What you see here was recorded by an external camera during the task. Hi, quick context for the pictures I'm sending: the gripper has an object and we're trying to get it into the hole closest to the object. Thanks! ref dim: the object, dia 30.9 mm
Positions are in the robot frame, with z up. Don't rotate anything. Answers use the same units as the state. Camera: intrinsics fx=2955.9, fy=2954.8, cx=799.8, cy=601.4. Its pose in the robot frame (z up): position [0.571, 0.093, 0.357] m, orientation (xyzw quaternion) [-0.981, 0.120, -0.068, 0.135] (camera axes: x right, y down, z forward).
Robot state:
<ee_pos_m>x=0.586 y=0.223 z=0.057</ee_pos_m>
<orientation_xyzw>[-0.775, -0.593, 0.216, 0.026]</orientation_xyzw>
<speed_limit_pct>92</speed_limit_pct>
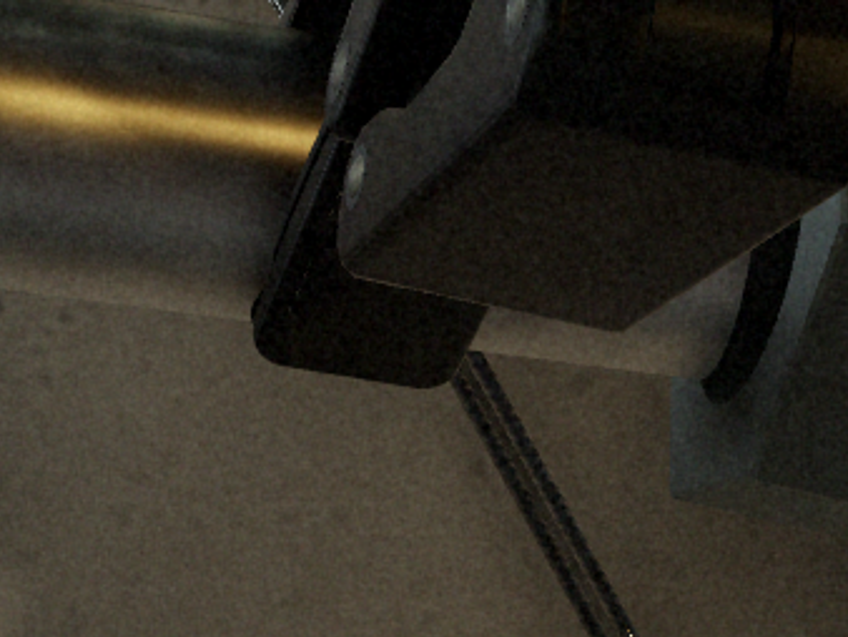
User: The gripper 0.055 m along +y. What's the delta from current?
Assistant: x=0.000 y=0.055 z=0.000

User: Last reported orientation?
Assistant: [-0.775, -0.593, 0.216, 0.026]
